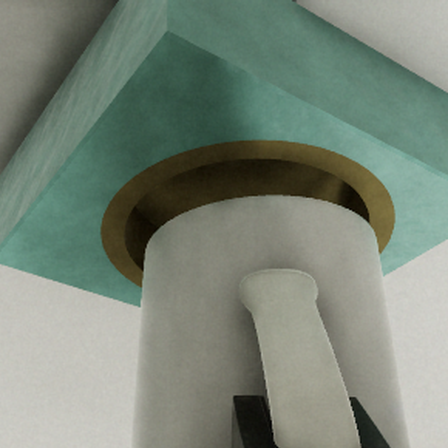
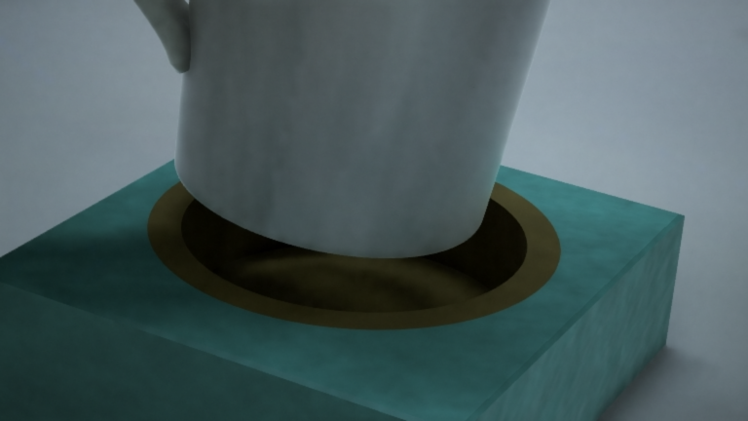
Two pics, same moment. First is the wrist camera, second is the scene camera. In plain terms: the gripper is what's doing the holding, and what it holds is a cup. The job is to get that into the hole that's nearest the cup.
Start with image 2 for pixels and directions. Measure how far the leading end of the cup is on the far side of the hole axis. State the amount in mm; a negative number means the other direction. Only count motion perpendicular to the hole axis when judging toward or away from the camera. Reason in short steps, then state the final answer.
Image 2: leading end at (328, 187), hole at (354, 230)
Image 1: leading end at (258, 251), hole at (245, 238)
Let g be the gap along the axis, d the offset away from image 2's camera, and s the offset to the right in image 2
s ≈ -6.4 mm
In image 2 it looks 9.2 mm out along the axis: 0.9 g + 0.43 d = 9.2
In image 1 it looks 4.0 mm across the axis (right is positive): 0.98 d - 0.19 s = 4.0
Solving: g = 8.9 mm, d = 2.8 mm
So: 2.8

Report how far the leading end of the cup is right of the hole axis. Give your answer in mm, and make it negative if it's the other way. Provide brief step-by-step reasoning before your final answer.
Leading end at (328, 187), hole at (354, 230)
Gap along the axis ≈ 8.8 mm
Pushed straight in, it lands at (326, 223)
Its miss has a component of 28.5 px left
Scale that way ≈ 4.45 px/mm
Offset = 28.5 / 4.45 = 6.4 mm
So: -6.4

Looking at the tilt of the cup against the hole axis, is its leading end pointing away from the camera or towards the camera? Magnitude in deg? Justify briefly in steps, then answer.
If it were straight, the cup would be seen about 66° from end-on
It's seen about 67° from end-on
Its tail end leans 67 - 66 = 1° away from the camera, so its leading end points towards the camera
So: towards, 1°

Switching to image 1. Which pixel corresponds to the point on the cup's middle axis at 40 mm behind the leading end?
(263, 376)

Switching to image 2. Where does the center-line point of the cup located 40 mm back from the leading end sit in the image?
(363, 20)

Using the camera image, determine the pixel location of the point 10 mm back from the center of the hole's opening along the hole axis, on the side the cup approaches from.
(357, 190)

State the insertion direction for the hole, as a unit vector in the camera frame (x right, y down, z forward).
[-0.07, 0.90, 0.42]

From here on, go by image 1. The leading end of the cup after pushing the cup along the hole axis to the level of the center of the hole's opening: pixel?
(257, 227)
